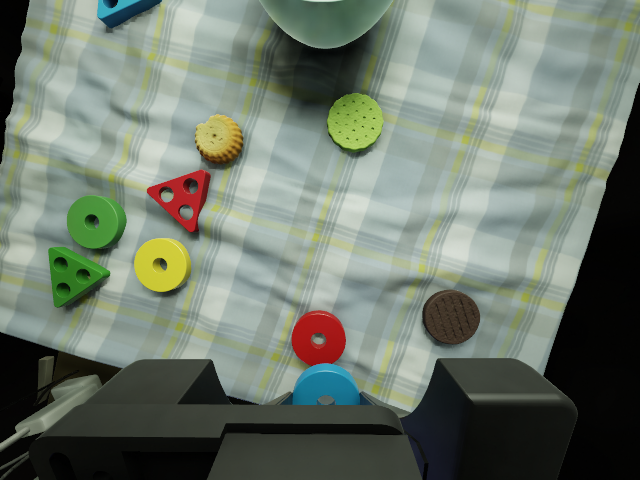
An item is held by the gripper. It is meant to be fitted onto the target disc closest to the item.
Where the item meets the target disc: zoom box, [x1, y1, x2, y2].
[190, 270, 400, 480]
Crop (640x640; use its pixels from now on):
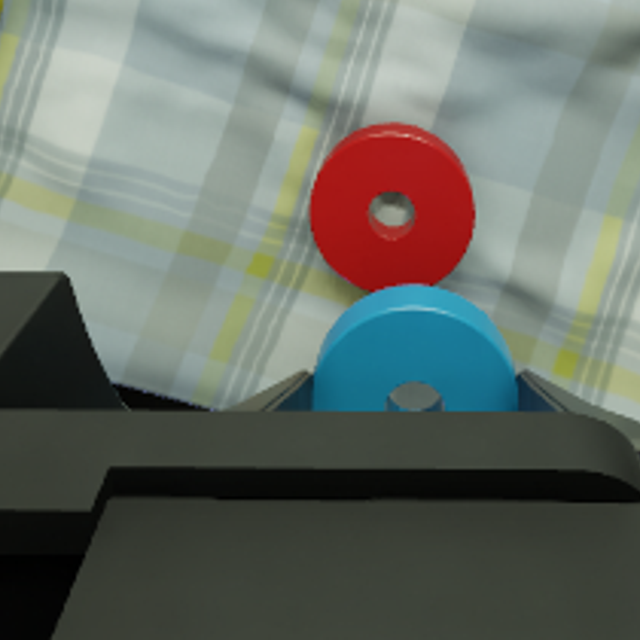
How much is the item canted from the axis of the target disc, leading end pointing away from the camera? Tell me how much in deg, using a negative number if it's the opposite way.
0.7
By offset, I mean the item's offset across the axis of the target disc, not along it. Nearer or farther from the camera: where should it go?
nearer
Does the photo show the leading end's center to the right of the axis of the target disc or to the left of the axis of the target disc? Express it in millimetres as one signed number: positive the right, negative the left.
7
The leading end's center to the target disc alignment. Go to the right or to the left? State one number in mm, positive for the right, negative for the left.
-7
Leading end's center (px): (414, 382)
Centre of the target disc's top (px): (391, 215)
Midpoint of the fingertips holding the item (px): (411, 390)
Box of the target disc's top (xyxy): [308, 133, 475, 296]
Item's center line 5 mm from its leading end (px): (414, 400)
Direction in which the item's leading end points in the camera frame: [0.02, -0.03, 1.00]
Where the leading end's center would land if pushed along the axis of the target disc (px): (415, 295)
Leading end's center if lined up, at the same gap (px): (385, 284)
